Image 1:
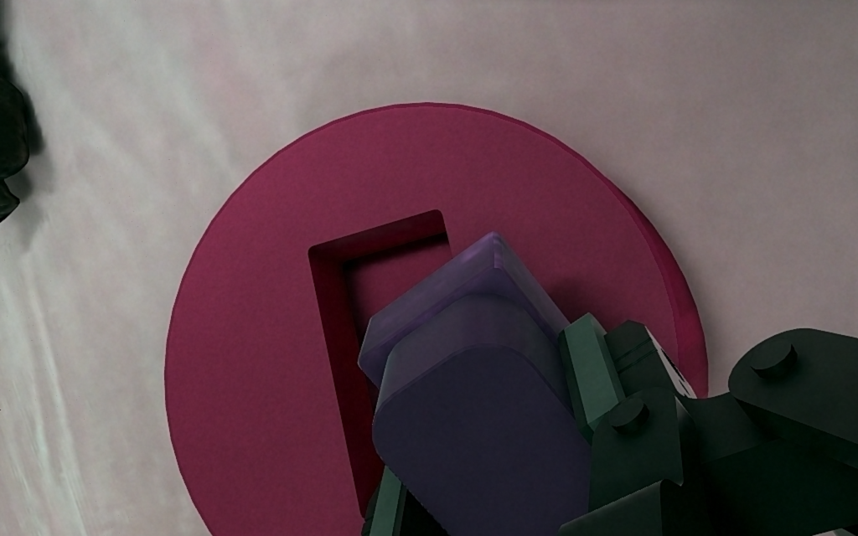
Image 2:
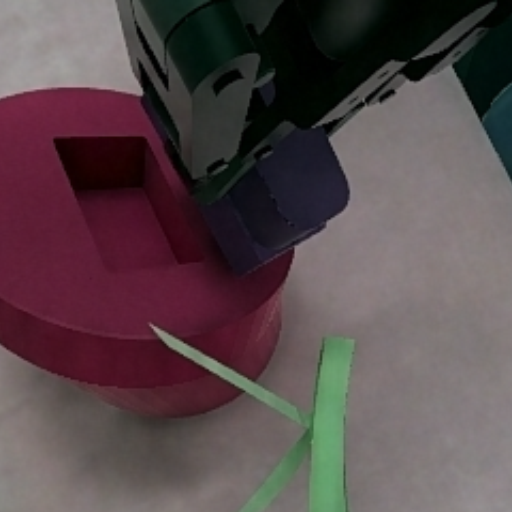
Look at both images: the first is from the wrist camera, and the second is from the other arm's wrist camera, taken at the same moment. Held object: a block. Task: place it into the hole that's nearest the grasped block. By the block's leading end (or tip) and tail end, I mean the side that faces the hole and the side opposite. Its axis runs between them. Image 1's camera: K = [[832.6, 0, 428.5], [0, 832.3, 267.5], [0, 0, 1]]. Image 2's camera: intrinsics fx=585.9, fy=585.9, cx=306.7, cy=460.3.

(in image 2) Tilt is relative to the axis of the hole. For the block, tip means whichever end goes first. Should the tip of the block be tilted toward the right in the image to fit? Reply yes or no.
yes

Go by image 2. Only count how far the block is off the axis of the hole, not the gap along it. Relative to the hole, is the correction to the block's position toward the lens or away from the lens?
Away from the lens

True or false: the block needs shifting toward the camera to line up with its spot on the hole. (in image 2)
False

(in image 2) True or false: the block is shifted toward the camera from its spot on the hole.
True

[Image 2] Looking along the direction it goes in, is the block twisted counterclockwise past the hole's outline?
Yes.

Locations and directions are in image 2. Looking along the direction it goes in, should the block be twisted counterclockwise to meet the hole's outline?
No.

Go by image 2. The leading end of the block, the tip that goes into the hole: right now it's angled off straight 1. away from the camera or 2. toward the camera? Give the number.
1

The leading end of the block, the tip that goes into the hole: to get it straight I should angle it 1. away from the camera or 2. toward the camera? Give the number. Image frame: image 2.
2

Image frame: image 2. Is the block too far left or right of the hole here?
right
